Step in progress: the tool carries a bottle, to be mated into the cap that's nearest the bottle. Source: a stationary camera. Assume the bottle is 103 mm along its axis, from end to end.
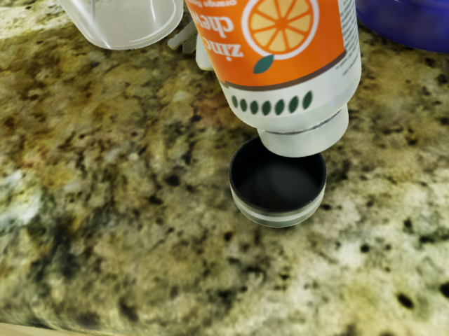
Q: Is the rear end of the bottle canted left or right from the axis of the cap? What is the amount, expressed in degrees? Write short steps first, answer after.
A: Leading end at (302, 124)
50 mm back along its center line: (274, 14)
If it were straight, that would be at (309, 19)
The difference has a component of 35.0 px left
At about 3.17 px/mm, that's 35.0 / 3.17 = 11.0 mm
Its rear end leans asin(11.0 / 50) = 13° that way, so its leading end points right
=> 13° left
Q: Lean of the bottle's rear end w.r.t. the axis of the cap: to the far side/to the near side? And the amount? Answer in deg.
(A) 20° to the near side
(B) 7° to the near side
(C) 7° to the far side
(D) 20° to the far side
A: C
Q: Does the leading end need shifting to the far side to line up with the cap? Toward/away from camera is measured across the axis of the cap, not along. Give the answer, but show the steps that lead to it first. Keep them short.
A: Leading end at (302, 124), cap at (276, 169)
Gap along the axis ≈ 6.7 mm
Pushed straight in, it lands at (302, 134)
Its miss has a component of 35.4 px to the far side
Scale that way ≈ 1.91 px/mm
Offset = 35.4 / 1.91 = 18.5 mm
=> No
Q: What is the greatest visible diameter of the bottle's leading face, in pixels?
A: 91
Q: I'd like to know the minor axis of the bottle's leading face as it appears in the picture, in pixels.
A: 59
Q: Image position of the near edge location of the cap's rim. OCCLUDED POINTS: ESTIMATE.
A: (275, 209)
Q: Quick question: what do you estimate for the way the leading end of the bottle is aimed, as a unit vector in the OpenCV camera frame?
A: [0.32, 0.64, 0.69]
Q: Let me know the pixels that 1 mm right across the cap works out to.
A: 2.5
